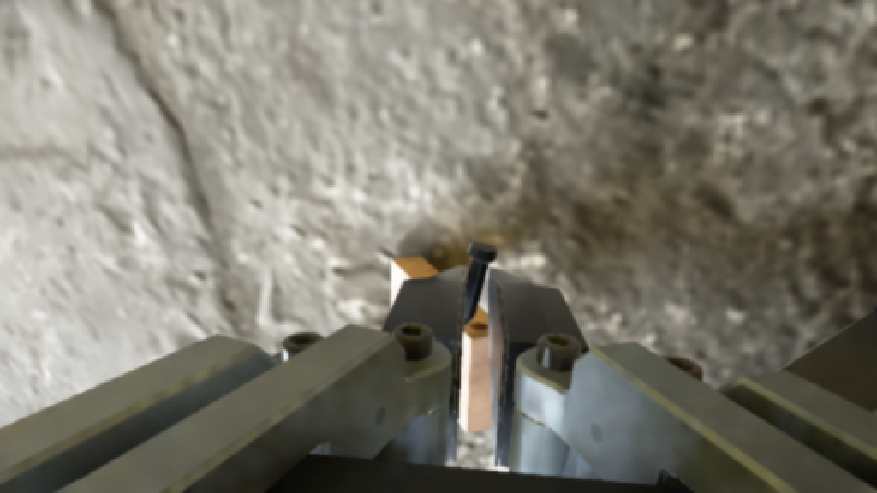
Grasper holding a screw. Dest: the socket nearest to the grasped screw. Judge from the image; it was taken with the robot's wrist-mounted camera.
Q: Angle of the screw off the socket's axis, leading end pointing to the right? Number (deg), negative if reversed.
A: -11
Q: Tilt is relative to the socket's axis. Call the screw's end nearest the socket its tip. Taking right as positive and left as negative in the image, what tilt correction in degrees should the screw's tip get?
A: 11°
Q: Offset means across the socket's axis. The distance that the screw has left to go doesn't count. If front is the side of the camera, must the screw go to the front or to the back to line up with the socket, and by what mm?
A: To the back, 9.7 mm.
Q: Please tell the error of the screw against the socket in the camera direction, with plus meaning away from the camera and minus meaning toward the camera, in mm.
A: -9.7 mm
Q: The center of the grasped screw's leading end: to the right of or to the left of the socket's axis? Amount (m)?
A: left, 0.0042 m
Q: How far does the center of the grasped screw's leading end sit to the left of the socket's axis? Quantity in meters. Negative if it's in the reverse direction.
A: 0.0042
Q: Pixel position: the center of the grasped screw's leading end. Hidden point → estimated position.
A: (464, 324)
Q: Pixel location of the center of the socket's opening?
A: (479, 326)
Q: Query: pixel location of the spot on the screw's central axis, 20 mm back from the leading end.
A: (482, 254)
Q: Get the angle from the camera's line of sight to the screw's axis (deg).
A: 65°
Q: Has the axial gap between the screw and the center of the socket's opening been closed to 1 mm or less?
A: no
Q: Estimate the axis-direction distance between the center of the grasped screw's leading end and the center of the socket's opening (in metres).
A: 0.0049 m
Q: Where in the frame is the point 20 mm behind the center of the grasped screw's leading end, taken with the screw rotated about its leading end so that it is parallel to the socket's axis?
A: (467, 252)
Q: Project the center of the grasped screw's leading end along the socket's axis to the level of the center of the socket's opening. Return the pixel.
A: (463, 341)
